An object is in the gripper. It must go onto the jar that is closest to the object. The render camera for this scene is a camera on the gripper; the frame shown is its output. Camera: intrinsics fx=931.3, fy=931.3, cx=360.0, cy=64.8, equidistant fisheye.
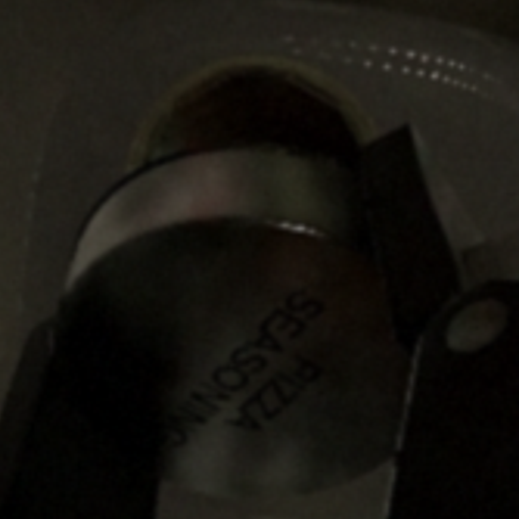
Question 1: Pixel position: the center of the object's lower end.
(252, 297)
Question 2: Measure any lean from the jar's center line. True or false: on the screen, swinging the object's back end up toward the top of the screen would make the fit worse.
False
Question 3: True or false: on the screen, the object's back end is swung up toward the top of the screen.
False
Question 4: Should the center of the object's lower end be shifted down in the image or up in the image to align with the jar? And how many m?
Up, 0.0099 m
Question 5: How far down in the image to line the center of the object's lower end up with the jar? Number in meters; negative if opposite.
-0.0099
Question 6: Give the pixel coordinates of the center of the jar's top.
(258, 200)
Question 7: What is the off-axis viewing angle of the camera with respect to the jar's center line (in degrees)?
6.7°
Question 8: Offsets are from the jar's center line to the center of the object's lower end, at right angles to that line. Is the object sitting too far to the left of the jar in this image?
Yes
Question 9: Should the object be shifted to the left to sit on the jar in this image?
No
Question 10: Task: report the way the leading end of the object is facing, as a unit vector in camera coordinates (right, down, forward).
[-0.06, -0.43, 0.90]
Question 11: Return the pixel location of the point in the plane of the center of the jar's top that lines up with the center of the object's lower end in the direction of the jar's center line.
(251, 270)
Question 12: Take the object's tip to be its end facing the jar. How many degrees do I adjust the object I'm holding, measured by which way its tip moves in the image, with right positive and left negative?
-2.8°
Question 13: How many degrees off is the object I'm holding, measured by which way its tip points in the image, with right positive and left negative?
2.8°
